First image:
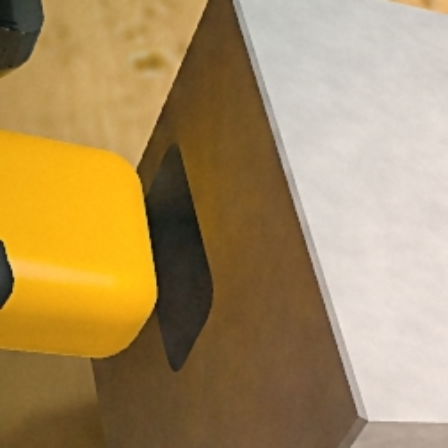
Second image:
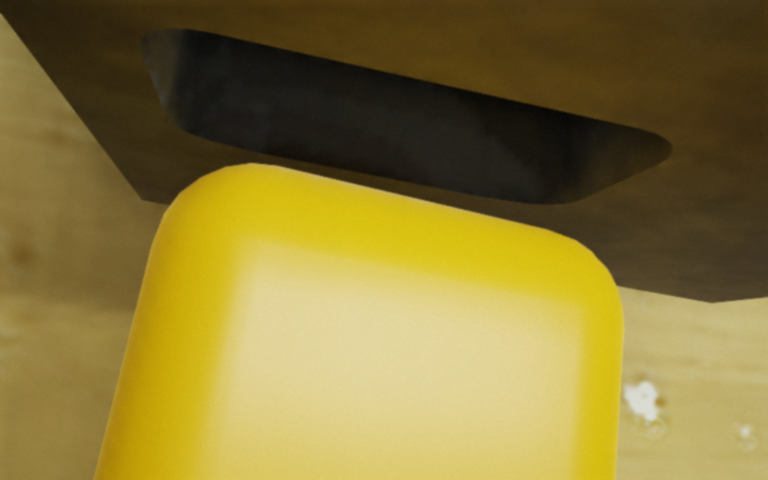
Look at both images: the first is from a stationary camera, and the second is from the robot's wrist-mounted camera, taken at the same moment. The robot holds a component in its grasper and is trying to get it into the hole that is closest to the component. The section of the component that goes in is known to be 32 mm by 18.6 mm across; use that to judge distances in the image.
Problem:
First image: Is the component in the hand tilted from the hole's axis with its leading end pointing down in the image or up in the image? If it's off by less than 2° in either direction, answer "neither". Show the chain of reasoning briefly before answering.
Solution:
Leading end at (139, 258)
10 mm back along its center line: (69, 248)
If it were straight, that would be at (68, 251)
The difference has a component of 3.6 px up in the image
At about 7.06 px/mm, that's 3.6 / 7.06 = 0.5 mm
Its rear end leans asin(0.5 / 10) = 3° that way, so its leading end points down in the image
So: Down
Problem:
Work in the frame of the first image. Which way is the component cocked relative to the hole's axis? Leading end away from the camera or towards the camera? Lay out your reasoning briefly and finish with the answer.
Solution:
Leading end at (139, 258)
10 mm back along its center line: (69, 248)
If it were straight, that would be at (68, 251)
The difference has a component of 0.6 px towards the camera
At about 2.01 px/mm, that's 0.6 / 2.01 = 0.3 mm
Its rear end leans asin(0.3 / 10) = 2° that way, so its leading end points away from the camera
So: Away
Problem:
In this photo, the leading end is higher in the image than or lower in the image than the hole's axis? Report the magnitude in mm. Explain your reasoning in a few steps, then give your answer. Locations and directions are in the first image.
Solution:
Leading end at (139, 258), hole at (173, 256)
Gap along the axis ≈ 5.2 mm
Pushed straight in, it lands at (174, 261)
Its miss has a component of 5.3 px down in the image
Scale that way ≈ 6.73 px/mm
Offset = 5.3 / 6.73 = 0.8 mm
So: Lower, 0.8 mm
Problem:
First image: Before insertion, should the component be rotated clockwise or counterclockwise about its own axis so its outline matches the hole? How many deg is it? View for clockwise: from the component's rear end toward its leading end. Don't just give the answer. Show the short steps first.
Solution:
Across its leading end, its midline runs from (129, 190) to (149, 330)
Matched to the hole, that would run from (126, 194) to (152, 327)
So it's rolled about 4° clockwise
So: Counterclockwise, 4°
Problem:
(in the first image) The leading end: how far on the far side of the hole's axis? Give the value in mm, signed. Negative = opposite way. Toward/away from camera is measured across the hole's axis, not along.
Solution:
-0.3
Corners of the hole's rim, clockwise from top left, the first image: (175, 130), (217, 299), (172, 386), (136, 219)
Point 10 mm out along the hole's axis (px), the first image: (105, 249)
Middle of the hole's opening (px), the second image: (398, 138)
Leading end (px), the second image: (398, 213)
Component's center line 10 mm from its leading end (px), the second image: (376, 357)
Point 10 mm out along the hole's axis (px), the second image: (377, 278)
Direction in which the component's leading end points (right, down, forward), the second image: [0.15, -0.96, 0.25]
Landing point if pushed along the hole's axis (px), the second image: (408, 142)
